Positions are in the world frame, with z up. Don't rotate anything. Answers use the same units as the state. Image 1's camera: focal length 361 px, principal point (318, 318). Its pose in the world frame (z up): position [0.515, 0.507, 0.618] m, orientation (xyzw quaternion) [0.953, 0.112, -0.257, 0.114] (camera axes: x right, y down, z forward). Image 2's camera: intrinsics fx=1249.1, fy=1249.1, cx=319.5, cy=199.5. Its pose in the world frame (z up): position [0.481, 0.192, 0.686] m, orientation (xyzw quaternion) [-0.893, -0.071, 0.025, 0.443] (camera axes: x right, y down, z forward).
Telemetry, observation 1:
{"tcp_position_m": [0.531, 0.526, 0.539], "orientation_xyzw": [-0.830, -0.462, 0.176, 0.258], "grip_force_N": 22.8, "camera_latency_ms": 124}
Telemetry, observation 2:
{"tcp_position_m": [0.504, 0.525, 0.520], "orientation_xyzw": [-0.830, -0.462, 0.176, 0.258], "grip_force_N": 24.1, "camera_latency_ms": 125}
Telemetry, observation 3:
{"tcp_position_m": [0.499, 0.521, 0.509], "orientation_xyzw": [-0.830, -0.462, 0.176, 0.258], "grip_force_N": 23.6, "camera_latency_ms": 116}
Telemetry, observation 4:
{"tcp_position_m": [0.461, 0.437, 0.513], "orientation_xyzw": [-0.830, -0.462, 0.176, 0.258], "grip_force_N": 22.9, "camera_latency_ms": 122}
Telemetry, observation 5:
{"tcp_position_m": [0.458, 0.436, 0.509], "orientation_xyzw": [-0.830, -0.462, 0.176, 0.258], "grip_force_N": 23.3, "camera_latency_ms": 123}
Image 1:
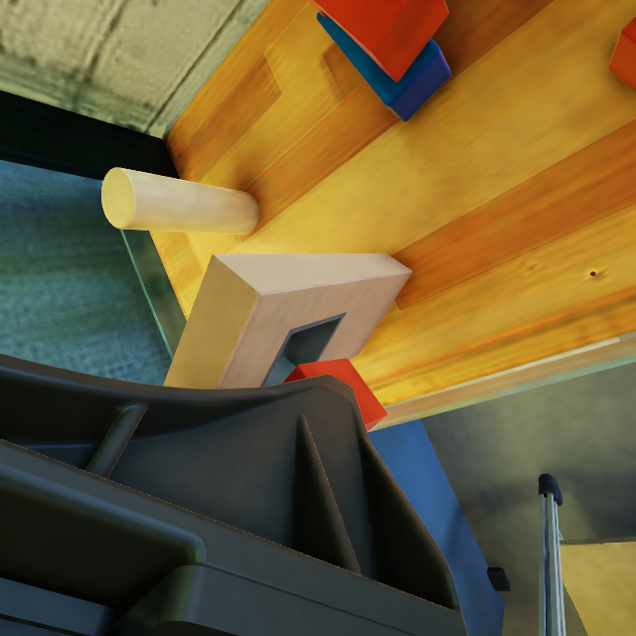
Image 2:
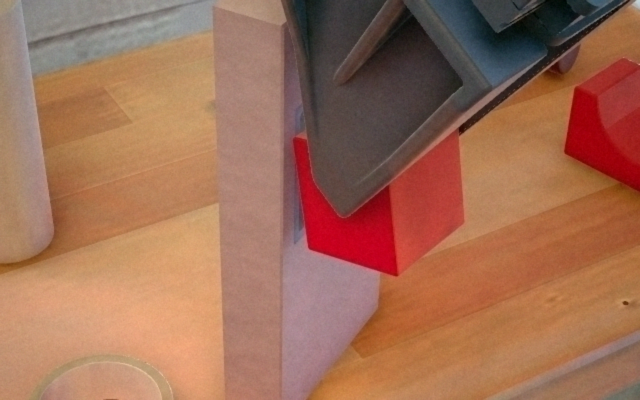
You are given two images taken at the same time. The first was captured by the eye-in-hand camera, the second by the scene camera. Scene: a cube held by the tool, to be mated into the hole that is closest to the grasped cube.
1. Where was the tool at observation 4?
[0.461, 0.437, 0.513]
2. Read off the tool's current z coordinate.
0.509 m
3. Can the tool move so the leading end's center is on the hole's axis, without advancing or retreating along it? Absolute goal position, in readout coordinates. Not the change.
[0.461, 0.444, 0.510]
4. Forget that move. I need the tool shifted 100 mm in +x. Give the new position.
[0.558, 0.436, 0.509]
